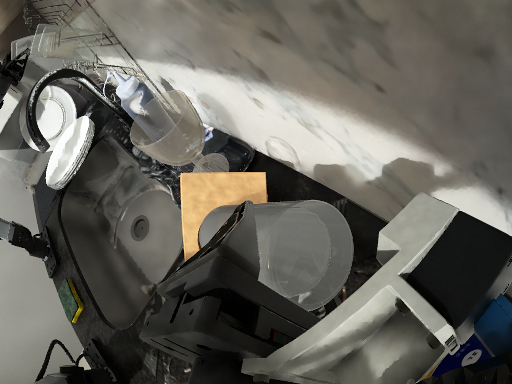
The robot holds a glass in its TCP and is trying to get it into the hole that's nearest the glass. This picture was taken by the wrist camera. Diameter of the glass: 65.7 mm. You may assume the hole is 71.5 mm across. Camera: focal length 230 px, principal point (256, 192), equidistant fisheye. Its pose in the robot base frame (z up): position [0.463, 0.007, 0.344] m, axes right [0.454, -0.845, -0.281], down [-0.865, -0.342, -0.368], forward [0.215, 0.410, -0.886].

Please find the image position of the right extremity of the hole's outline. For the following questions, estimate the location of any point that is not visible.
(258, 237)
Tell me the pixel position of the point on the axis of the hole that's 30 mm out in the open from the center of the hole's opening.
(235, 242)
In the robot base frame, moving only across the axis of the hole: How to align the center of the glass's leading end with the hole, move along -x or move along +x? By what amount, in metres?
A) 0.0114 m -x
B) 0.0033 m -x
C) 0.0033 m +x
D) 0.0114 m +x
B
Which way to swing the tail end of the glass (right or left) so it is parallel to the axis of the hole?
Left
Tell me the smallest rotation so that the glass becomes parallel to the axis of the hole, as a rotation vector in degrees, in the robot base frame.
[-4, -3, -3]
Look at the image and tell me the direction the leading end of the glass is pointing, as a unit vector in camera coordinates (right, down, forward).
[-0.43, 0.08, 0.90]
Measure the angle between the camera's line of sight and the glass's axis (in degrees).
19.5
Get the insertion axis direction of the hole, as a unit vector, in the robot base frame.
[0.00, 0.65, -0.76]
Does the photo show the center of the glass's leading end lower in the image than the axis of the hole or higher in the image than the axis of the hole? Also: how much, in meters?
0.0056 m higher
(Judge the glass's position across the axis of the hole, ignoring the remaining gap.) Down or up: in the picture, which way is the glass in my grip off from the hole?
up
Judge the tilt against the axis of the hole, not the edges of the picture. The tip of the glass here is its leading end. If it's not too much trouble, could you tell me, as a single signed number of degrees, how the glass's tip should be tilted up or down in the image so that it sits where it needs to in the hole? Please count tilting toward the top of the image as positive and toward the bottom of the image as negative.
+1.7°
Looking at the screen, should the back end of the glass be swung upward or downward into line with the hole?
downward
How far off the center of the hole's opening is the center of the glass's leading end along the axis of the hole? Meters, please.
Can't tell exactly from this far: probably 0.0000 to 0.0260 m. A closer look would settle it.
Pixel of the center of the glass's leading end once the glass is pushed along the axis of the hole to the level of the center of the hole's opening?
(225, 233)
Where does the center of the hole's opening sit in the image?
(228, 238)
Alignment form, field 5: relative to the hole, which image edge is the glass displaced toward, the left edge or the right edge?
Left edge
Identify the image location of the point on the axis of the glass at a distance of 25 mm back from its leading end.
(237, 237)
